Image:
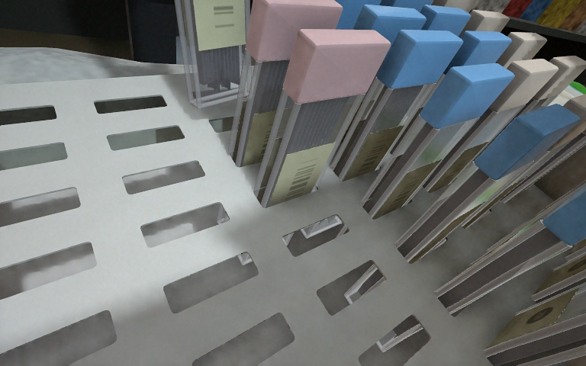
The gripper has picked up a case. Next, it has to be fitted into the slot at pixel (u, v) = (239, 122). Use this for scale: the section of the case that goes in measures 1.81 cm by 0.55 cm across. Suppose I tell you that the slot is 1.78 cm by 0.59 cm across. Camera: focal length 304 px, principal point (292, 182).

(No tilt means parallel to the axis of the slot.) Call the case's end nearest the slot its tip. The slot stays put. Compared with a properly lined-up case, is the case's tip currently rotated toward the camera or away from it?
The tip is rotated 13° toward the camera.
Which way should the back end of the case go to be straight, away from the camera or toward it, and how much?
Toward the camera, 13 degrees.
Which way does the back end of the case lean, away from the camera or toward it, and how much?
Away from the camera, 13 degrees.
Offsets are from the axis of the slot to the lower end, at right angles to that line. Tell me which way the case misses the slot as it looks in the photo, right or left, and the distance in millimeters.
Left, 6 millimeters
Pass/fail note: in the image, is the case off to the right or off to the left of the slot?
Off to the left
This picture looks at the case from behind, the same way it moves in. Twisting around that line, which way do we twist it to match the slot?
Clockwise.
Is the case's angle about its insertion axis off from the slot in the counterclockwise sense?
Yes.
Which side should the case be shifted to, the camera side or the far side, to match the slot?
The camera side, 1 mm.
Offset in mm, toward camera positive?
-1 mm
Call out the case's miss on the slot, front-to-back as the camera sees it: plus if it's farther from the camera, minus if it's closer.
+1 mm
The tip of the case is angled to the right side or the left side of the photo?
It is angled to the right side.
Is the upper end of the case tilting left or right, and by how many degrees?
Left, 11 degrees
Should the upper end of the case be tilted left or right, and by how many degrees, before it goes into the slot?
Right, 11 degrees
